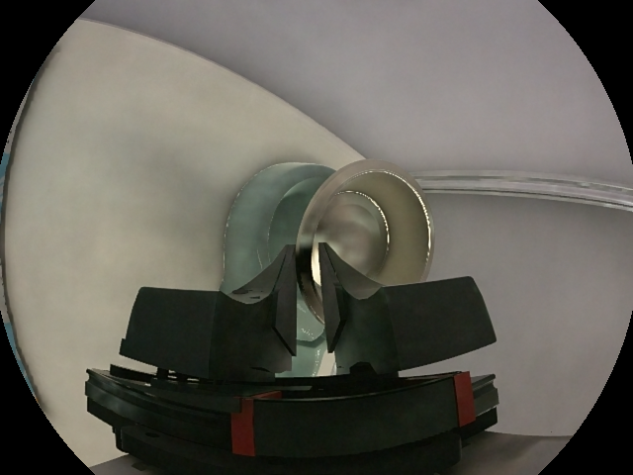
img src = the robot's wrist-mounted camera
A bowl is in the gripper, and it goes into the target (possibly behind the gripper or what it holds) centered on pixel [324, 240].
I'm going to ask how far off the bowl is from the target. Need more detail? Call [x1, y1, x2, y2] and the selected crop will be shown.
[230, 140, 430, 340]
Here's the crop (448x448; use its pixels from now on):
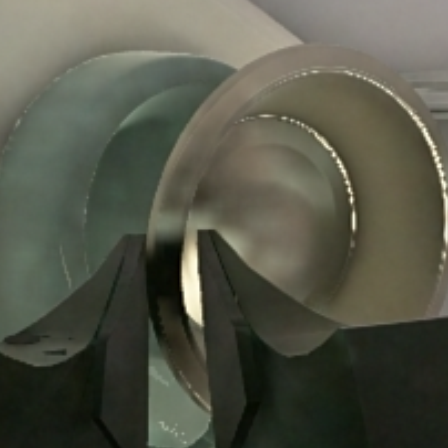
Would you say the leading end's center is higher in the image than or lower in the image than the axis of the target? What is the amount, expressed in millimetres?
0 mm
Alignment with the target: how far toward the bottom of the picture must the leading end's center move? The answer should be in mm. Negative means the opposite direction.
0
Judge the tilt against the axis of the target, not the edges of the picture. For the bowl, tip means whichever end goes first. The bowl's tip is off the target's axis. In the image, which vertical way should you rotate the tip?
Down
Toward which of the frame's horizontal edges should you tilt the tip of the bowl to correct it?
Toward the bottom edge
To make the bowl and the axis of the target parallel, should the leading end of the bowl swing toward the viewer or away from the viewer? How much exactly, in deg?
Toward, 15°
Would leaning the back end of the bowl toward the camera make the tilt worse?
Yes
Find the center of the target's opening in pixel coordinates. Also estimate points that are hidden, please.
(210, 224)
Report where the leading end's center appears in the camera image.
(268, 233)
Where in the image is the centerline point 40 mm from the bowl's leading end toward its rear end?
(336, 249)
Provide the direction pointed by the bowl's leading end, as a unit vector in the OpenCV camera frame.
[-0.43, -0.11, 0.90]
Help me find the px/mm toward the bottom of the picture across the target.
2.3
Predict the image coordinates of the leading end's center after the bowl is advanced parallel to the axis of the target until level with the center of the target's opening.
(212, 223)
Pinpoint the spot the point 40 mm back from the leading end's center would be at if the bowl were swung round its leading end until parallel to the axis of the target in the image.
(355, 248)
